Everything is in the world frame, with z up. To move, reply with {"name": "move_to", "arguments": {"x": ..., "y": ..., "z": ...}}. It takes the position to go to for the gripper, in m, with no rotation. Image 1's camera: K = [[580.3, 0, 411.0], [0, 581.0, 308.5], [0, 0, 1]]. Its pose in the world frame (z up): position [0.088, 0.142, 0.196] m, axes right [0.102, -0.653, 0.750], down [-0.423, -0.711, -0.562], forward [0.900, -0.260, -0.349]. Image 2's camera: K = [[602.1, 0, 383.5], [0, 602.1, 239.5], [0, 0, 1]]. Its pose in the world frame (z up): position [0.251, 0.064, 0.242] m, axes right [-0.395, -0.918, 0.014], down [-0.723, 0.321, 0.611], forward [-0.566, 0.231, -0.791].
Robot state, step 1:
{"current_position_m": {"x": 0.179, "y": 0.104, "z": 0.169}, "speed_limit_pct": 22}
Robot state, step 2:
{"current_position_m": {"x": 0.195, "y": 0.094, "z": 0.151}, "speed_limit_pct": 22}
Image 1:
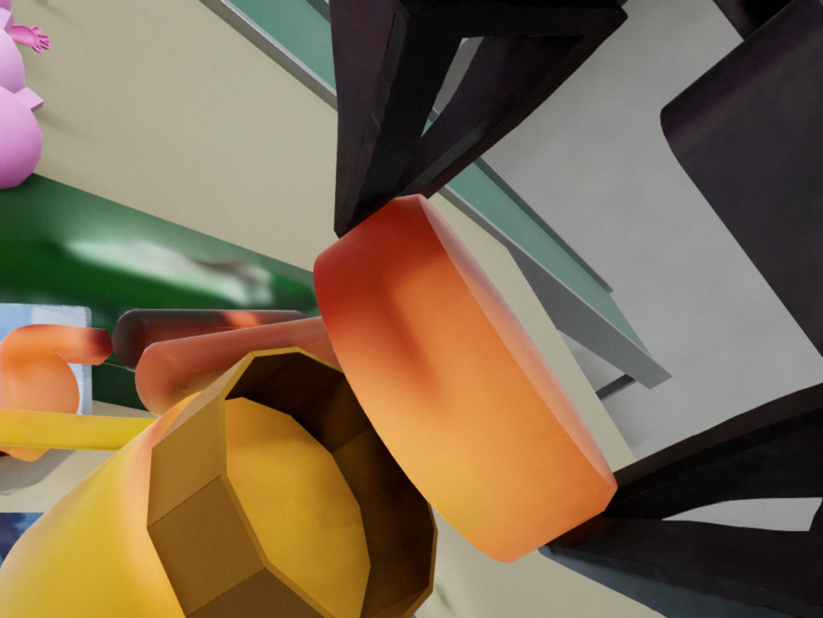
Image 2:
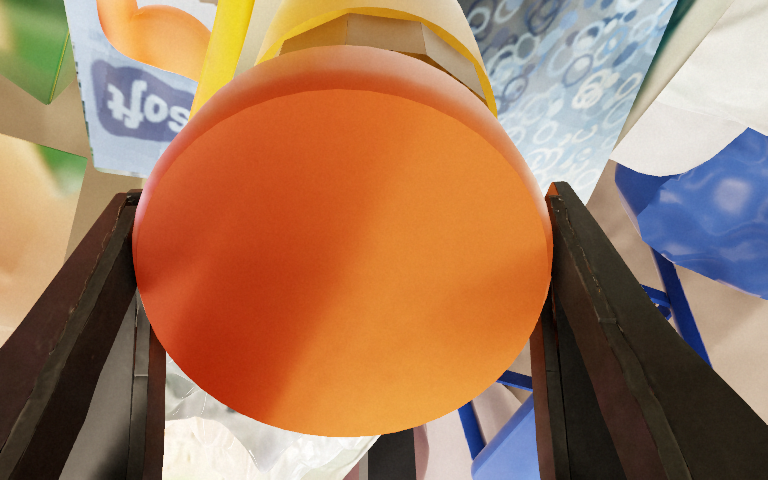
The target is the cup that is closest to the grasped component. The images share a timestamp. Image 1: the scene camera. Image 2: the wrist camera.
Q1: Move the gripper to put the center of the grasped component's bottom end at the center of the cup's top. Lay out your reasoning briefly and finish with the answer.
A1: Now at {"x": 0.195, "y": 0.094, "z": 0.151}
Move by {"x": -0.005, "y": -0.002, "z": -0.023}
x: 0.195 - 0.005 = 0.190
y: 0.094 - 0.002 = 0.092
z: 0.151 - 0.023 = 0.128
Answer: {"name": "move_to", "arguments": {"x": 0.190, "y": 0.092, "z": 0.128}}

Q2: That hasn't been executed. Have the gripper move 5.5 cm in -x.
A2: {"name": "move_to", "arguments": {"x": 0.140, "y": 0.094, "z": 0.151}}

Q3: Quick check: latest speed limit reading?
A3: 22%
